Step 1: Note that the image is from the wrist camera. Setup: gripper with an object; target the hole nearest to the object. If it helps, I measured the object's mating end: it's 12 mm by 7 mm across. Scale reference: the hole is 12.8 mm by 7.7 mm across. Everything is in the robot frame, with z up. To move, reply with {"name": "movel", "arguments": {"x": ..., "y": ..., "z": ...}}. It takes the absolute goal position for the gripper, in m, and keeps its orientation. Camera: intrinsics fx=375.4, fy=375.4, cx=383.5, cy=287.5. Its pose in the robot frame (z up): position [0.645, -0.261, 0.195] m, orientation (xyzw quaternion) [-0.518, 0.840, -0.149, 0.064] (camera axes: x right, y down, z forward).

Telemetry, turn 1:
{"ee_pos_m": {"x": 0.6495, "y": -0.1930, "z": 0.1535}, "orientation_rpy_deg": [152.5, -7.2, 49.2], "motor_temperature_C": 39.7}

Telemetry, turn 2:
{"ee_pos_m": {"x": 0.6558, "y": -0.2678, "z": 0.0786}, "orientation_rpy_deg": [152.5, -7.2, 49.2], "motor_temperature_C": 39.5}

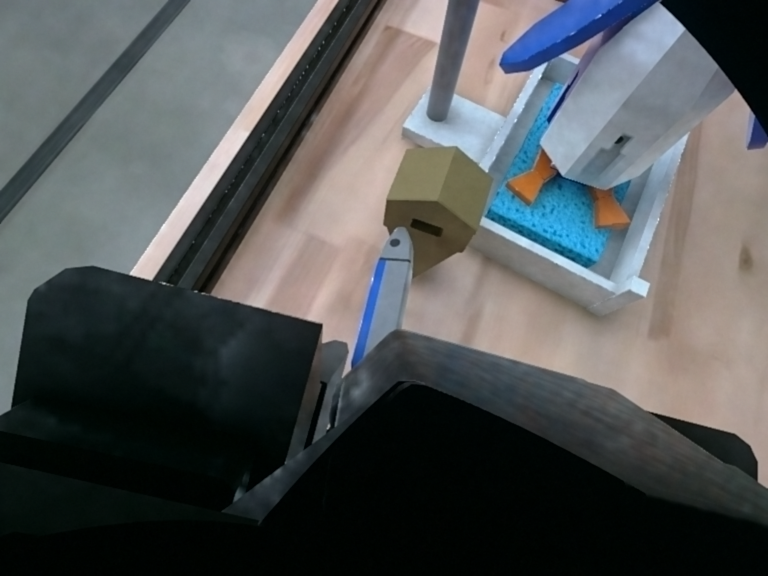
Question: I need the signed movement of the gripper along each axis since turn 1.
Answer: {"x": 0.0063, "y": -0.0748, "z": -0.0749}
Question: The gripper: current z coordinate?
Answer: 0.0786
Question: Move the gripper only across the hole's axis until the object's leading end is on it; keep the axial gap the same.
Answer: {"name": "movel", "arguments": {"x": 0.6500, "y": -0.2733, "z": 0.0768}}
